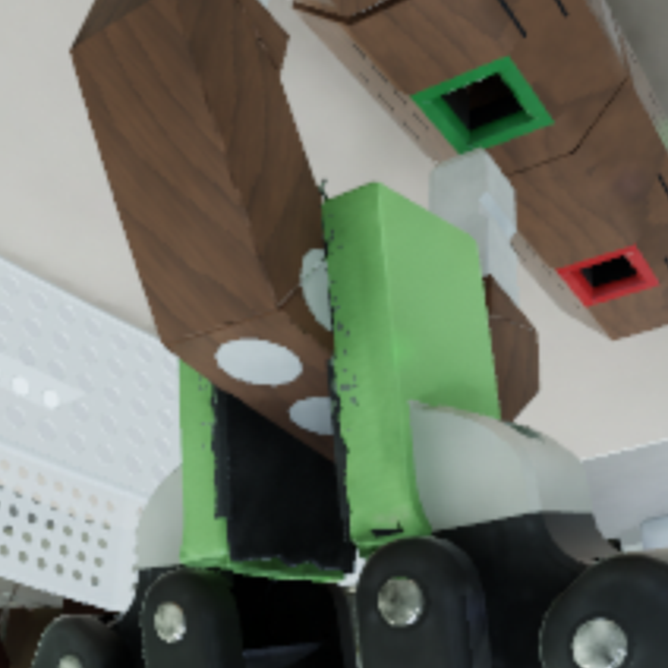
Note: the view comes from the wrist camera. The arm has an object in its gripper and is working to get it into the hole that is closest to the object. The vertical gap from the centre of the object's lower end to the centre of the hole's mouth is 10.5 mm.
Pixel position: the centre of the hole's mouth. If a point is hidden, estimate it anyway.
(483, 109)

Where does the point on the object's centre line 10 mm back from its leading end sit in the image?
(472, 207)

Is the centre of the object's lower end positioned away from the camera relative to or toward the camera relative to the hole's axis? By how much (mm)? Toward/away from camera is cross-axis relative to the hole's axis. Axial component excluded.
4.9 mm away

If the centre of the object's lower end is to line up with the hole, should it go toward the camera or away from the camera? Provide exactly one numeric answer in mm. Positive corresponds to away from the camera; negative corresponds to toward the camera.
-4.9

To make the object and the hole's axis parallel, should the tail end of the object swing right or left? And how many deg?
1.8° right

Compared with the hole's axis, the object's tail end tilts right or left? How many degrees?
1.8° left

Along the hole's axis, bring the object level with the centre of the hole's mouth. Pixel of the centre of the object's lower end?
(469, 127)

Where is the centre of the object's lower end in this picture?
(471, 168)

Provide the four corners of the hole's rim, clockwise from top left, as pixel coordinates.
(433, 100), (499, 73), (531, 118), (468, 142)

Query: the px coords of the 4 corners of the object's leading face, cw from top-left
(435, 160), (483, 142), (507, 175), (461, 192)
